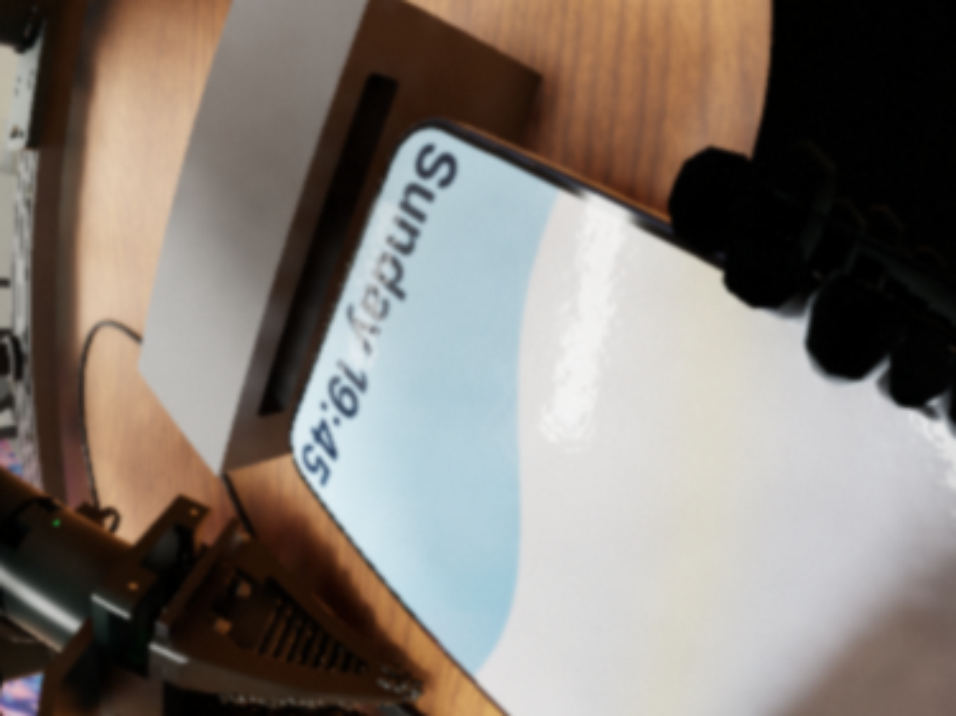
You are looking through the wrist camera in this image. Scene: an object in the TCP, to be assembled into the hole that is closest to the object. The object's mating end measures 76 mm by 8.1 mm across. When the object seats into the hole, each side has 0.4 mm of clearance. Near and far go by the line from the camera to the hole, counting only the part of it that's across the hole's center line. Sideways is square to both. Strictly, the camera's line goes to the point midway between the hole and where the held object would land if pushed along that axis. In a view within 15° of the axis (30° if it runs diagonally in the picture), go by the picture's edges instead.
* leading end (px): (349,297)
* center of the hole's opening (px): (320,263)
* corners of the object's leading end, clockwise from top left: (396,128), (429,138), (315,428), (283,432)
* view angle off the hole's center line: 50 degrees
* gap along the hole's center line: 10 mm
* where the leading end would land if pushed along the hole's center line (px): (318,273)
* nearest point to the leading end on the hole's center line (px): (352,286)
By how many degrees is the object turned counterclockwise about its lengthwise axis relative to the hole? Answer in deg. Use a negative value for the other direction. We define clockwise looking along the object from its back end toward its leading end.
-1
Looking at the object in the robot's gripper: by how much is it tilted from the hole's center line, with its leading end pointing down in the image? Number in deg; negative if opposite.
-5
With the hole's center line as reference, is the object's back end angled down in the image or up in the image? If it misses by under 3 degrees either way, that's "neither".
down
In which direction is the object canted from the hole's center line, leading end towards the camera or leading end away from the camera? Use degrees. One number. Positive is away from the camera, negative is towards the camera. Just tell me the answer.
+8
